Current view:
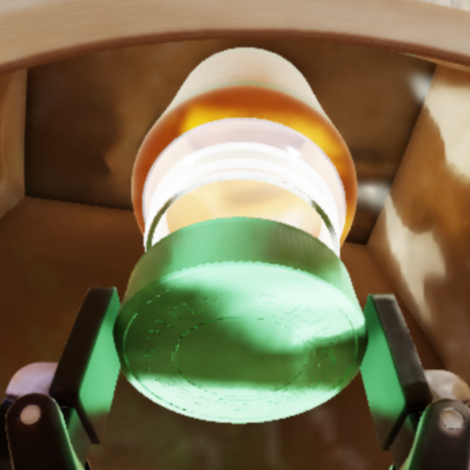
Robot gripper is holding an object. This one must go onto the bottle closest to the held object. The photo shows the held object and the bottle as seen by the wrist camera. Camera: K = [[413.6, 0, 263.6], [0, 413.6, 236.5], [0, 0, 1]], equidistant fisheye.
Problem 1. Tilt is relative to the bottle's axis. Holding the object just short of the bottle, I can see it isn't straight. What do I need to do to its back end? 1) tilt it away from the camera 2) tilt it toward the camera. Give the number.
2

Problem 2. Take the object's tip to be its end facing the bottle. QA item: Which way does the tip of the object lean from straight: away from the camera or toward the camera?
The tip leans 4° toward the camera.

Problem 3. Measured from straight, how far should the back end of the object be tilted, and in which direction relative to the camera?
4°, toward the camera

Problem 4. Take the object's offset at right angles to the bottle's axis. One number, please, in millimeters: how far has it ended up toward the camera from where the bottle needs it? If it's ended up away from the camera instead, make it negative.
-9.8 mm
